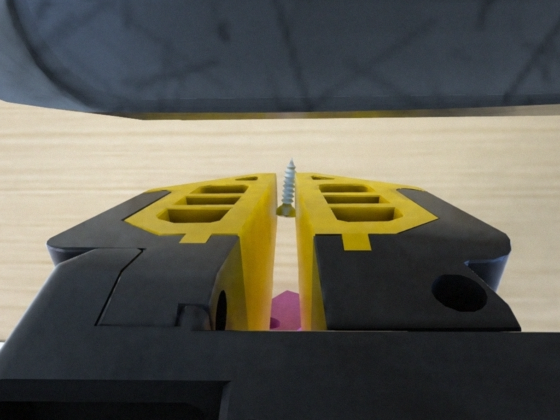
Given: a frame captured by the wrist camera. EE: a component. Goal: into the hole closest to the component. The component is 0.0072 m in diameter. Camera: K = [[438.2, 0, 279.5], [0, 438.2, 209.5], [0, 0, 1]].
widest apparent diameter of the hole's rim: 28 px
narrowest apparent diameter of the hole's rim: 12 px
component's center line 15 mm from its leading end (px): x=291, y=162
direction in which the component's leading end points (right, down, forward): [-0.11, 0.98, 0.17]
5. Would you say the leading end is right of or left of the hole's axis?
right
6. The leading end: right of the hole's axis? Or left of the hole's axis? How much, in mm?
right, 1.5 mm
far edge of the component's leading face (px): x=285, y=214
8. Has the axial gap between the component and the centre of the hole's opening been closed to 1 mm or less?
no
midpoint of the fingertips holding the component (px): x=286, y=193
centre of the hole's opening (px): x=266, y=322
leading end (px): x=285, y=216
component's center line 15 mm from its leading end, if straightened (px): x=292, y=162
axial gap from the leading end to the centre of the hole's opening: 29.5 mm
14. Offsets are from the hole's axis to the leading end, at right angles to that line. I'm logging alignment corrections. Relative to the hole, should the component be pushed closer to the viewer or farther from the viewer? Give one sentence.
It should be pushed closer to the viewer.
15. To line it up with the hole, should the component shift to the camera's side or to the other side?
the camera's side
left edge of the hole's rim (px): x=253, y=320
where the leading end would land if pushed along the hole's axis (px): x=273, y=316
